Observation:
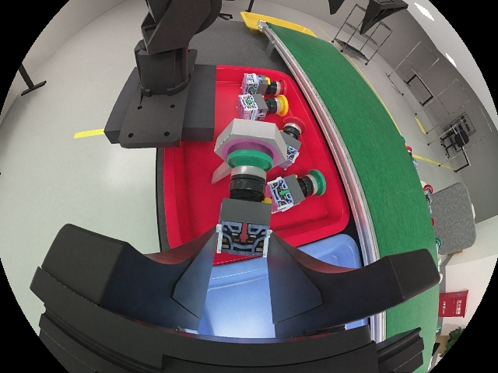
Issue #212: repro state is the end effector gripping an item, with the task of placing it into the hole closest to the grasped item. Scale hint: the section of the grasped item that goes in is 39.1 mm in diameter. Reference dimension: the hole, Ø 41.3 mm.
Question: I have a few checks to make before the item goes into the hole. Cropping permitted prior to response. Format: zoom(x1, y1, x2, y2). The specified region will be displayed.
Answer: zoom(170, 110, 370, 310)
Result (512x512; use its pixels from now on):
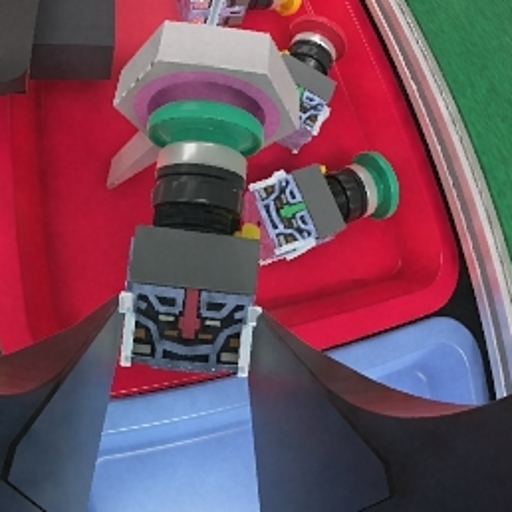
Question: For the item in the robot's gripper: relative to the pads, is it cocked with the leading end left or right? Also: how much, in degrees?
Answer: Right, 1 degree
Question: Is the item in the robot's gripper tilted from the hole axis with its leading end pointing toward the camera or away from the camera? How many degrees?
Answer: Toward, 8 degrees
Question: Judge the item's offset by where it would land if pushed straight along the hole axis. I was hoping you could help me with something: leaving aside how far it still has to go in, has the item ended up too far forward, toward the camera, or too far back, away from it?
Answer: forward
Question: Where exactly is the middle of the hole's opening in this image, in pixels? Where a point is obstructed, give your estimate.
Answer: (206, 117)
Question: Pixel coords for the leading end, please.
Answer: (206, 119)
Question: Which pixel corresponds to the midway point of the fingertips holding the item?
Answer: (182, 310)
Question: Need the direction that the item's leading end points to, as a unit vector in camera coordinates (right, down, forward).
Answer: [0.10, -0.96, 0.25]
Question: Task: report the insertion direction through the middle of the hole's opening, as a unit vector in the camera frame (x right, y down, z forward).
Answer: [0.11, -0.92, 0.39]
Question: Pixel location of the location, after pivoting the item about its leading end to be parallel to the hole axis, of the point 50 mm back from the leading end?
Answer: (189, 264)
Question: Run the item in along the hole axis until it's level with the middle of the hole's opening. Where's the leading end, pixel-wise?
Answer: (207, 112)
